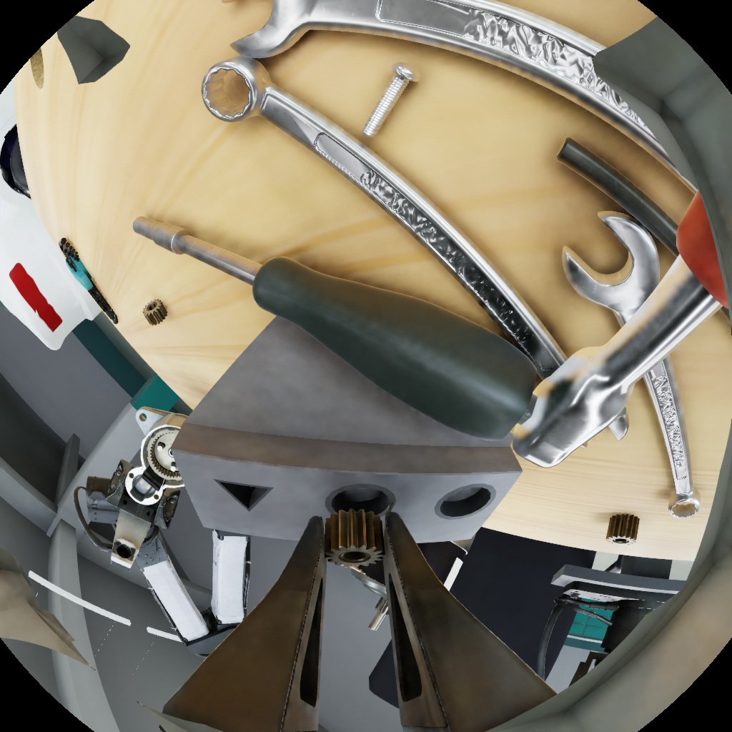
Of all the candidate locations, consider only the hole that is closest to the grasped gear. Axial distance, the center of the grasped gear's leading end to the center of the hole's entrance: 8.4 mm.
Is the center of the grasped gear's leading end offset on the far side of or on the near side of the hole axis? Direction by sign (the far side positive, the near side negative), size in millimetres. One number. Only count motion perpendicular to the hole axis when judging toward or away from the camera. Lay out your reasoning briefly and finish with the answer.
Leading end at [353, 522], hole at [360, 504]
Gap along the axis ≈ 8.4 mm
Pushed straight in, it lands at [352, 501]
Its miss has a component of 3.0 px to the near side
Scale that way ≈ 1.52 px/mm
Offset = 3.0 / 1.52 = 2.0 mm
=> -2.0

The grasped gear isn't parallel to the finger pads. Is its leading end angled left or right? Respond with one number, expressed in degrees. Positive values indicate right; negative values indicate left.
-1

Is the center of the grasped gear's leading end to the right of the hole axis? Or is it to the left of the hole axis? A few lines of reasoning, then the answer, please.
Leading end at [353, 522], hole at [360, 504]
Gap along the axis ≈ 8.4 mm
Pushed straight in, it lands at [352, 501]
Its miss has a component of 7.7 px left
Scale that way ≈ 2.89 px/mm
Offset = 7.7 / 2.89 = 2.7 mm
=> left

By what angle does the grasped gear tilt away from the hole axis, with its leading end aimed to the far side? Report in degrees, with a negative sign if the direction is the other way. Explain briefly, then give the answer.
Leading end at [353, 522]
10 mm back along its center line: [354, 549]
If it were straight, that would be at [354, 548]
The difference has a component of 0.2 px to the far side
At about 1.27 px/mm, that's 0.2 / 1.27 = 0.2 mm
Its tail end leans asin(0.2 / 10) = 1° that way, so its leading end points to the near side
=> -1
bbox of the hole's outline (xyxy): [331, 487, 389, 518]
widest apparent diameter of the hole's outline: 58 px
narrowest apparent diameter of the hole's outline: 31 px
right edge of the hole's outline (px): [389, 502]
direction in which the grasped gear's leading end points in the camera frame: [-0.05, -0.54, 0.84]
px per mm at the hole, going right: 2.9
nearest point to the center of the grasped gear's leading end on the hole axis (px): [361, 524]
